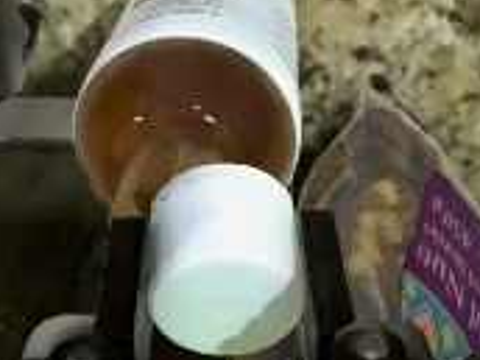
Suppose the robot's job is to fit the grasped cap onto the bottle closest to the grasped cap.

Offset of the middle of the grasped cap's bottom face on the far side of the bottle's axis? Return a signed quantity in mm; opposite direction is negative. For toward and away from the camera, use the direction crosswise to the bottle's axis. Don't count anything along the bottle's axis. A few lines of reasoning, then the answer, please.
Leading end at (221, 216), bottle at (164, 232)
Gap along the axis ≈ 9.0 mm
Pushed straight on, it lands at (224, 197)
Its miss has a component of 44.8 px closer to the camera
Scale that way ≈ 4.04 px/mm
Offset = 44.8 / 4.04 = 11.1 mm
Final answer: -11.1

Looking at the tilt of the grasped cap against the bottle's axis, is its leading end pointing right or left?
Left

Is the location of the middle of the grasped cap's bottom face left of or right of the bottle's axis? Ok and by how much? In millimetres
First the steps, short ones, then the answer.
Leading end at (221, 216), bottle at (164, 232)
Gap along the axis ≈ 9.0 mm
Pushed straight on, it lands at (224, 197)
Its miss has a component of 52.9 px right
Scale that way ≈ 4.53 px/mm
Offset = 52.9 / 4.53 = 11.7 mm
Final answer: 11.7 mm right

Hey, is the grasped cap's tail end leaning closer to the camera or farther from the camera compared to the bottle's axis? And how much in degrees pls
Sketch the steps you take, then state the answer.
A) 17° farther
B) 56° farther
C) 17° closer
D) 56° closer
Leading end at (221, 216)
20 mm back along its center line: (222, 292)
If it were straight, that would be at (216, 266)
The difference has a component of 27.2 px farther from the camera
At about 4.56 px/mm, that's 27.2 / 4.56 = 6.0 mm
Its tail end leans asin(6.0 / 20) = 17° that way, so its leading end points closer to the camera
Final answer: A

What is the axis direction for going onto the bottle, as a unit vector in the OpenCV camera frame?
[0.08, -0.32, 0.94]

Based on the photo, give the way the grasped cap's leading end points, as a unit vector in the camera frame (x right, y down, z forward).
[0.01, -0.60, 0.80]
